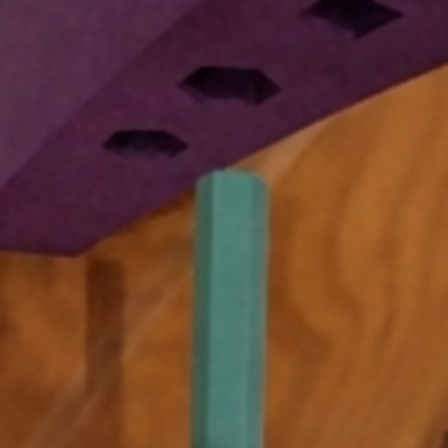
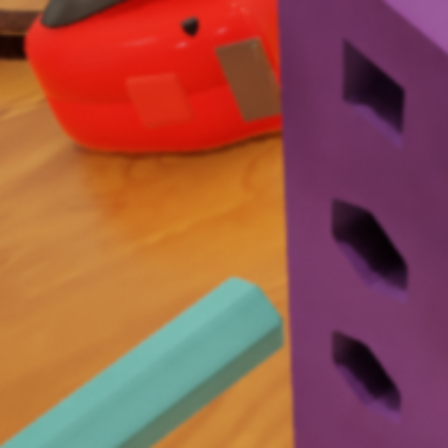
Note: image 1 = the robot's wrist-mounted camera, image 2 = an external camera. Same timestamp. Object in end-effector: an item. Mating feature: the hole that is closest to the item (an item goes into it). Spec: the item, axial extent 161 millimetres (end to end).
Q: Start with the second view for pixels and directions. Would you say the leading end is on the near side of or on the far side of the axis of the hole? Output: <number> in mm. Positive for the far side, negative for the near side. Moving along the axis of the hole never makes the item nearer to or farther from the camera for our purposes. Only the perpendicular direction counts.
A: -1.8
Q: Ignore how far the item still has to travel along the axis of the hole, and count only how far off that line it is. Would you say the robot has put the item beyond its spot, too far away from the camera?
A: No
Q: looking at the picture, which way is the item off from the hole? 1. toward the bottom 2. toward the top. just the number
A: 2
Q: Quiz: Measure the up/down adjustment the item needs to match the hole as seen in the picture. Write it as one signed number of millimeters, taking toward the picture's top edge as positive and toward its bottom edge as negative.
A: -1.4 mm
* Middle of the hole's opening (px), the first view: (229, 87)
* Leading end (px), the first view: (232, 179)
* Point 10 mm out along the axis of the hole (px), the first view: (226, 152)
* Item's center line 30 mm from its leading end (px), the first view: (226, 410)
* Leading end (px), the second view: (260, 309)
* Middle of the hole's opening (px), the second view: (369, 250)
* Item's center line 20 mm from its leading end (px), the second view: (108, 423)
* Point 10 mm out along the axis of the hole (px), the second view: (298, 300)
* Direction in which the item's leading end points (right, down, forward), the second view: [0.70, -0.59, 0.40]
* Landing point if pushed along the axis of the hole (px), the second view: (367, 235)
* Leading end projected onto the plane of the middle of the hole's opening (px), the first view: (236, 80)
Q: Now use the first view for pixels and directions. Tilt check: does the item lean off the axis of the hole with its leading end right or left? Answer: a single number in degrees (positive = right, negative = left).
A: -1
